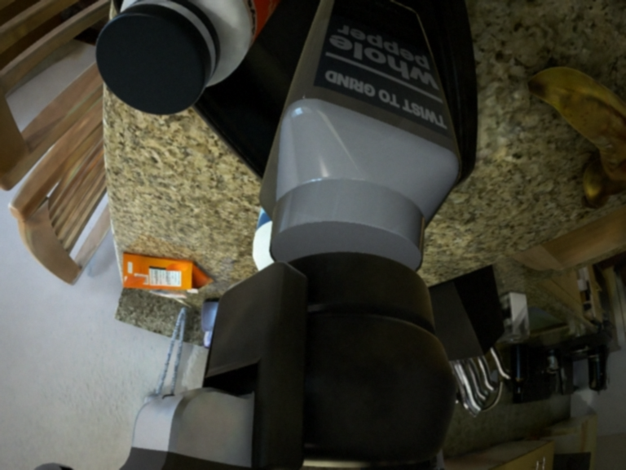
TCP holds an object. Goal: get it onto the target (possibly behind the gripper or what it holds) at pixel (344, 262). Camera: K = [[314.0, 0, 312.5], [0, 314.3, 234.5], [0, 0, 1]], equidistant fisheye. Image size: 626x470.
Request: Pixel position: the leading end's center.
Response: [343, 305]

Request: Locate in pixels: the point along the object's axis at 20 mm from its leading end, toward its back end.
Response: [342, 374]

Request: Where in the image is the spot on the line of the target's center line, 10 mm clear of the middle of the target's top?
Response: [341, 297]

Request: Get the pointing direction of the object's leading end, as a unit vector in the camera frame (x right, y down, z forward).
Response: [0.06, -0.72, 0.69]

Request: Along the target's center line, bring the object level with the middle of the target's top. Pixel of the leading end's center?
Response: [346, 271]

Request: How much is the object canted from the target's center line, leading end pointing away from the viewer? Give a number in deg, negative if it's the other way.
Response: +14

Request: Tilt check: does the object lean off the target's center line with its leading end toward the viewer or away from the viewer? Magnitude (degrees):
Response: away, 14°

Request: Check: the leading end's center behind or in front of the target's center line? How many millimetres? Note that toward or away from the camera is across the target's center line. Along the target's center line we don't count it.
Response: behind, 6 mm

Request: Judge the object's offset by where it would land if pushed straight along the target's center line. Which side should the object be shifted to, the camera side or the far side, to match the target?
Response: The camera side, 6 mm.

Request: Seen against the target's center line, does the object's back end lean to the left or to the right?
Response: right

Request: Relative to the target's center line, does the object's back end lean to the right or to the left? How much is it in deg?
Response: right, 4°
